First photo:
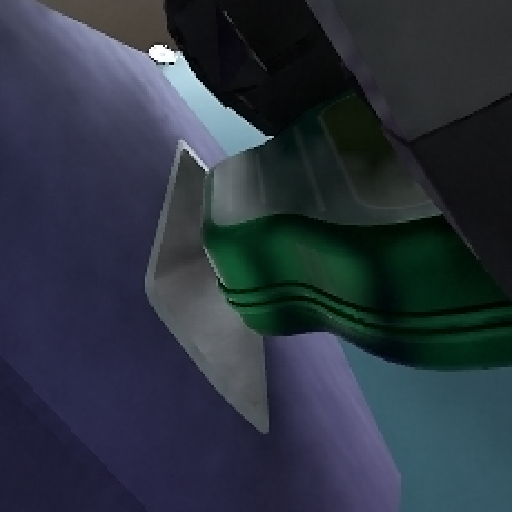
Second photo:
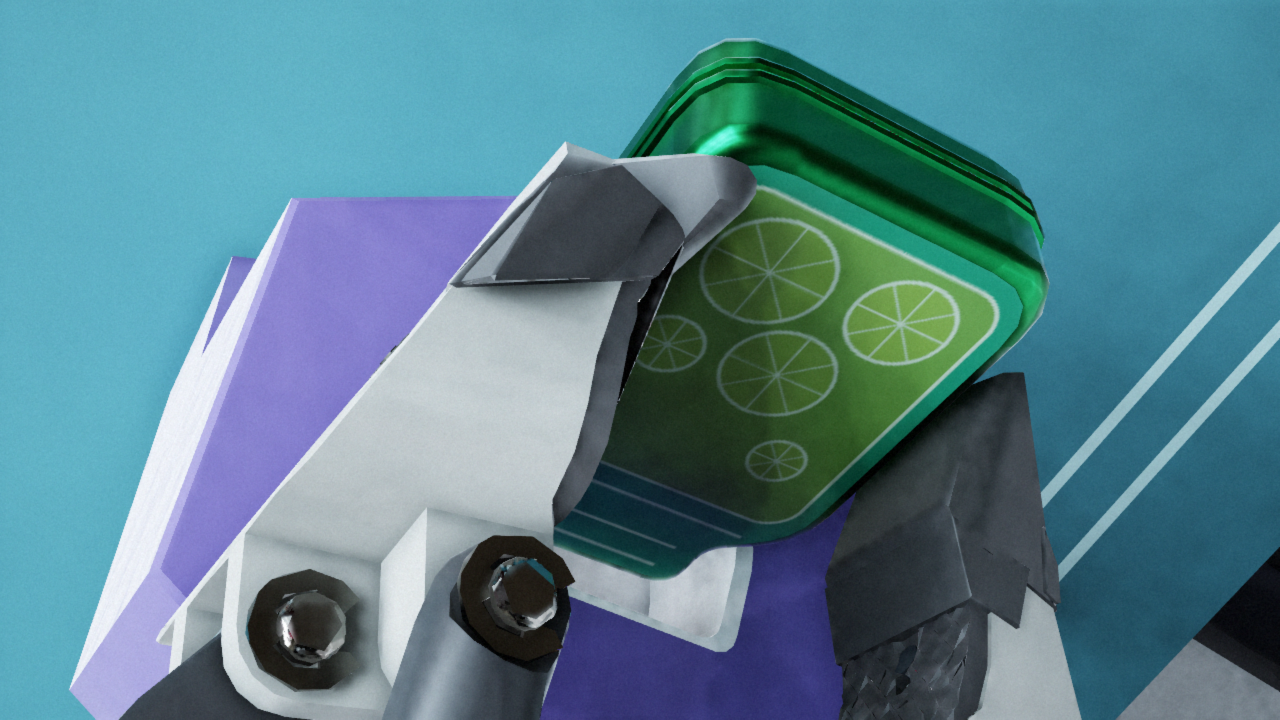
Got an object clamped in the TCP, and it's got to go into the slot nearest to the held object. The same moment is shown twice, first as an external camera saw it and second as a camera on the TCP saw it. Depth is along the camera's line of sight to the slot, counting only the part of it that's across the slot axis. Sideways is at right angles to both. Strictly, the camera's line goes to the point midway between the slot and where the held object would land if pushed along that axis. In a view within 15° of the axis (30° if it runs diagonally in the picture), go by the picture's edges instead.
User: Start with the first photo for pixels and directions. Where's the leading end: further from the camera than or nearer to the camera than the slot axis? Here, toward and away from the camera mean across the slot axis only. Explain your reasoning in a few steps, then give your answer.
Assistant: The first photo: leading end at [216, 248], slot at [214, 250]
The second photo: leading end at [583, 510], slot at [576, 506]
Let g be the gap along the axis, d the offset away from the first photo's camera, and s the offset downward in the first photo
s ≈ -0.2 mm
In the first photo it looks 0.4 mm out along the axis: 0.95 g + 0.32 d = 0.4
In the second photo it looks 0.9 mm across the axis (down is positive): -0.99 d - 0.12 s = 0.9
Solving: g = 0.7 mm, d = -0.9 mm
Answer: Nearer
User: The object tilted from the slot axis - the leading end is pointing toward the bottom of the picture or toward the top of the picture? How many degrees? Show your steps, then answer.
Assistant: Leading end at [216, 248]
20 mm back along its center line: [373, 206]
If it were straight, that would be at [358, 179]
The difference has a component of 31.7 px toward the bottom of the picture
At about 8.35 px/mm, that's 31.7 / 8.35 = 3.8 mm
Its rear end leans asin(3.8 / 20) = 11° that way, so its leading end points toward the top of the picture
Answer: Up, 11 degrees
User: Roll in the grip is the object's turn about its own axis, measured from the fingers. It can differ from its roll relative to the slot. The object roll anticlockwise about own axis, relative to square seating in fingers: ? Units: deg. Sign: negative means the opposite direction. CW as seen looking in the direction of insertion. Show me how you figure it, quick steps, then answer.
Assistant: Across its leading end, its midline runs from [193, 203] to [237, 290]
Square in the fingers, that would run from [193, 203] to [237, 291]
So it's rolled about 1° anticlockwise
Answer: 1
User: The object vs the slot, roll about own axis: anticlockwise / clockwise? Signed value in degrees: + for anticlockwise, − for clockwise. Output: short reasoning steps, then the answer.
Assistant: Across its leading end, its midline runs from [193, 203] to [237, 290]
Matched to the slot, that would run from [193, 203] to [237, 291]
So it's rolled about 2° anticlockwise
Answer: 2
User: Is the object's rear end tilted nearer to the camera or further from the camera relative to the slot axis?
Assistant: Further
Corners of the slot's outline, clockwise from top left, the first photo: [183, 143], [250, 226], [264, 426], [149, 294]
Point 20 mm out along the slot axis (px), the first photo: [353, 183]
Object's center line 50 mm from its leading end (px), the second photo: [818, 245]
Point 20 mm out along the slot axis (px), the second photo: [655, 441]
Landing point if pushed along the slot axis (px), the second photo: [581, 512]
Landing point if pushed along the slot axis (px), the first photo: [211, 250]
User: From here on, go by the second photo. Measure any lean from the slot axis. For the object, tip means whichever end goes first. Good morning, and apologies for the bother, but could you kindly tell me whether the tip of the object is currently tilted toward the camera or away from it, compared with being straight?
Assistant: Toward
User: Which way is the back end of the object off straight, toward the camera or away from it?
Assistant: Away from the camera, by 10°.
